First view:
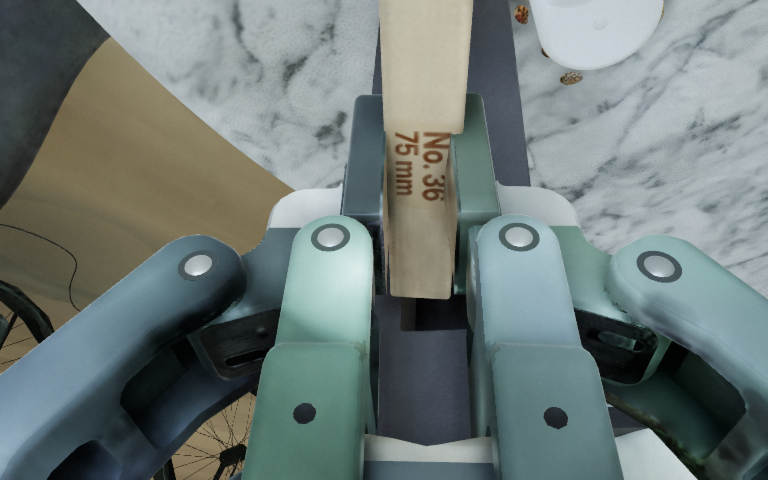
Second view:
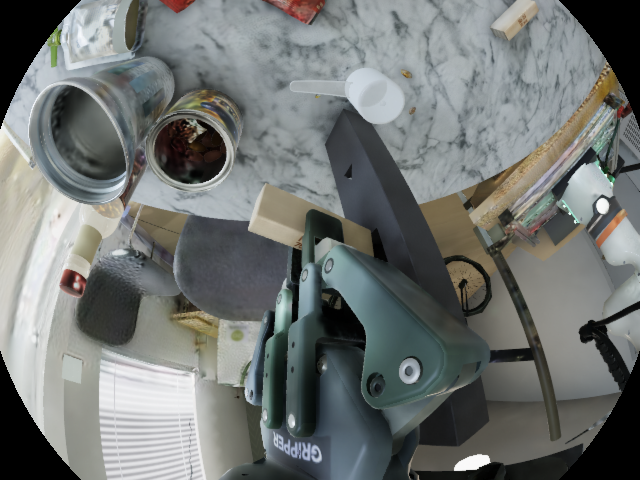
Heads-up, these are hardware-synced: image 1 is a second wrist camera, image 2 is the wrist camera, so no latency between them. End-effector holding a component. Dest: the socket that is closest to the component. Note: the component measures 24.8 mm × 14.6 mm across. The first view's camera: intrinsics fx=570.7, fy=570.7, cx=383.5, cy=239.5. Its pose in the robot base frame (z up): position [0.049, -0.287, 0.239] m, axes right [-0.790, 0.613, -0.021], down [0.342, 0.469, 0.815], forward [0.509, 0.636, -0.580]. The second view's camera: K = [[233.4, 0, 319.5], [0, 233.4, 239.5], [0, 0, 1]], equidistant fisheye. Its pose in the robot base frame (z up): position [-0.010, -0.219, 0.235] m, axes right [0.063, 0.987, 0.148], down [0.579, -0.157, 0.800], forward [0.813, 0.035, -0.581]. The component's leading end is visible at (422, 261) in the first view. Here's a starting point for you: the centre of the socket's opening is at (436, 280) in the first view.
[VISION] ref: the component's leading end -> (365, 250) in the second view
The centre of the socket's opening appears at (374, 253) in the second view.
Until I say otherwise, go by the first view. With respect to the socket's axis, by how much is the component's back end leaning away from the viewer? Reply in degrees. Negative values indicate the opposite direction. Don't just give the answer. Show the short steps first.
Leading end at (422, 261)
50 mm back along its center line: (426, 89)
If it were straight, that would be at (383, 118)
The difference has a component of 21.7 px away from the viewer
At about 3.45 px/mm, that's 21.7 / 3.45 = 6.3 mm
Its back end leans asin(6.3 / 50) = 7° that way, so its leading end points toward the viewer
Final answer: 7
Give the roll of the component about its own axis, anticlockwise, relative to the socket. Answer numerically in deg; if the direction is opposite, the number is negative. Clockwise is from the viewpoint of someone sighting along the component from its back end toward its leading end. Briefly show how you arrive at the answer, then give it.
Across its leading end, its midline runs from (394, 260) to (451, 263)
Matched to the socket, that would run from (394, 260) to (451, 262)
So it's rolled about 1° clockwise
Final answer: -1
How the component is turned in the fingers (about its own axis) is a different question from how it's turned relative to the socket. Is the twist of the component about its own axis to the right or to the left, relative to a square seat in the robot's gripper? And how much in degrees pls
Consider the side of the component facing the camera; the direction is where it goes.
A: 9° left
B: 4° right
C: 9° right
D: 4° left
D
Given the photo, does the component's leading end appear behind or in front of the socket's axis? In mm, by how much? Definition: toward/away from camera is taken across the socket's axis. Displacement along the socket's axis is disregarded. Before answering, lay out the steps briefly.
The first view: leading end at (422, 261), socket at (436, 280)
The second view: leading end at (365, 250), socket at (374, 253)
Let g be the gap along the axis, d the offset away from the first view's camera, and s the offset to the right in the first view
s ≈ -2.2 mm
In the first view it looks 5.6 mm out along the axis: 0.53 g + 0.85 d + 0.01 s = 5.6
In the second view it looks 6.1 mm out along the axis: 0.8 g + 0.45 d - 0.4 s = 6.1
Solving: g = 4.3 mm, d = 3.9 mm
Final answer: Behind, 3.9 mm
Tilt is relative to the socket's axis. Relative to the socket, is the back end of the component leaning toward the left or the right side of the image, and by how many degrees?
Toward the right side, 11 degrees
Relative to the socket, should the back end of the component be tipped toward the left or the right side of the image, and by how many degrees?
Toward the left side, 11 degrees
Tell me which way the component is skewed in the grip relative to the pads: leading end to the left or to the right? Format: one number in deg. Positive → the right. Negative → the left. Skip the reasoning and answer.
0
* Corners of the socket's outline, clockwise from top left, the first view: (404, 238), (469, 234), (473, 328), (400, 331)
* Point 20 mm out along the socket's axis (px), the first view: (425, 236)
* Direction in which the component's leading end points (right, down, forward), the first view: [0.03, 0.70, 0.71]
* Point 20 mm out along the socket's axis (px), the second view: (348, 250)
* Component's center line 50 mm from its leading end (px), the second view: (297, 222)
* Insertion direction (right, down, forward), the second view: [0.91, 0.11, 0.39]
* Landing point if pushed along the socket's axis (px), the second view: (371, 251)
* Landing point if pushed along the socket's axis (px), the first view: (425, 270)
